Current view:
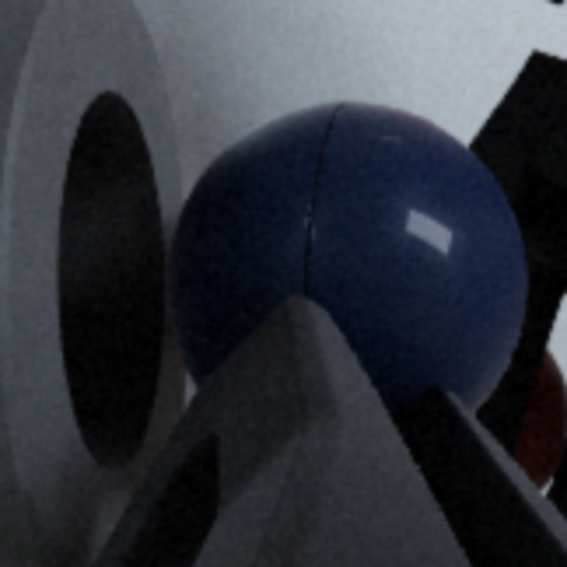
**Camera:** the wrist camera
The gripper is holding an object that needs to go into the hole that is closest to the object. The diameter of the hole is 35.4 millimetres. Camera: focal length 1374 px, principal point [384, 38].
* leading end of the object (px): [175, 273]
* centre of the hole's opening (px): [118, 276]
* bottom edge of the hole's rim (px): [121, 470]
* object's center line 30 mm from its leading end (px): [476, 284]
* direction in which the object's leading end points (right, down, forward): [-0.98, 0.00, 0.18]
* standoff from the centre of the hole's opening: 4.0 mm
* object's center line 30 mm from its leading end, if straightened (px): [478, 258]
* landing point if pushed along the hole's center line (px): [136, 275]

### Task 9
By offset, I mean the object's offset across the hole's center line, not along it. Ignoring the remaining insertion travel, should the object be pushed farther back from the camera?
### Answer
No.

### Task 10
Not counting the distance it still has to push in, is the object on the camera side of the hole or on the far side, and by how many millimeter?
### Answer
On the far side, 6.3 mm.

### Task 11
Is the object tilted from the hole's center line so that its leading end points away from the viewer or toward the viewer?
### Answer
away

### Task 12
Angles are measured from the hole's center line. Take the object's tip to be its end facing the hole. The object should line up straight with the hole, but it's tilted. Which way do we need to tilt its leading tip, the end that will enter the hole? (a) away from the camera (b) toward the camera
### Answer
b

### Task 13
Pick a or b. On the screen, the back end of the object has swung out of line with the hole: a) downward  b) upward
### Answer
a
